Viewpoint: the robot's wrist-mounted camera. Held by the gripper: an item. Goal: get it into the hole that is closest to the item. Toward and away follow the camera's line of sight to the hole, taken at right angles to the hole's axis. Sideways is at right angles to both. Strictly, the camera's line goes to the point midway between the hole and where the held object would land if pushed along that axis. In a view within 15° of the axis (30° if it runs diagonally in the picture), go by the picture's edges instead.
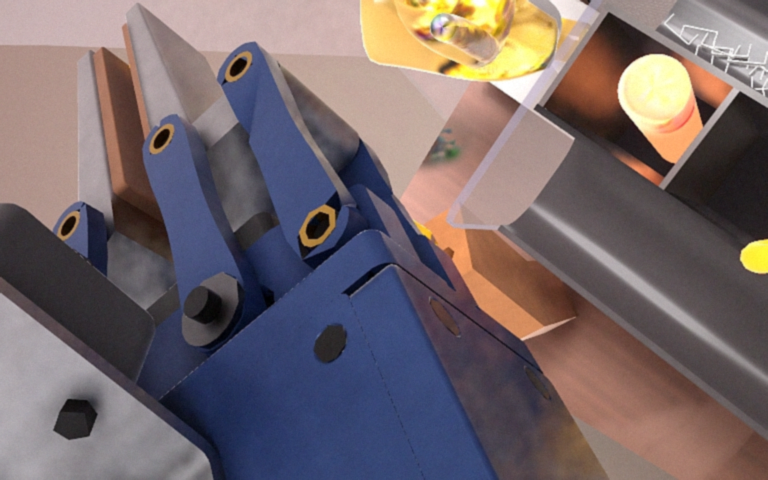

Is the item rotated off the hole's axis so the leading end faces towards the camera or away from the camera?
Away
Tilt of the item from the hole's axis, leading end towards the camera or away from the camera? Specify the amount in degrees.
21° away
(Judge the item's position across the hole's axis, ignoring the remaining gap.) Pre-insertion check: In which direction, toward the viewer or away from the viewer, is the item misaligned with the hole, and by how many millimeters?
Away from the viewer, 5.8 mm
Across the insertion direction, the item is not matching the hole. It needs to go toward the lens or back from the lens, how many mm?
Toward the lens, 5.8 mm.
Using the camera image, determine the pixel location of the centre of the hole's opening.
(445, 257)
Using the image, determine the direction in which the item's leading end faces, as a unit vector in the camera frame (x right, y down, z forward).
[0.48, 0.26, 0.84]
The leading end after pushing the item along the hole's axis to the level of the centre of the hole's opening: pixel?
(441, 247)
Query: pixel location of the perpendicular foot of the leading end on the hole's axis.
(440, 253)
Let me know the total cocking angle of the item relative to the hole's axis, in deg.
21
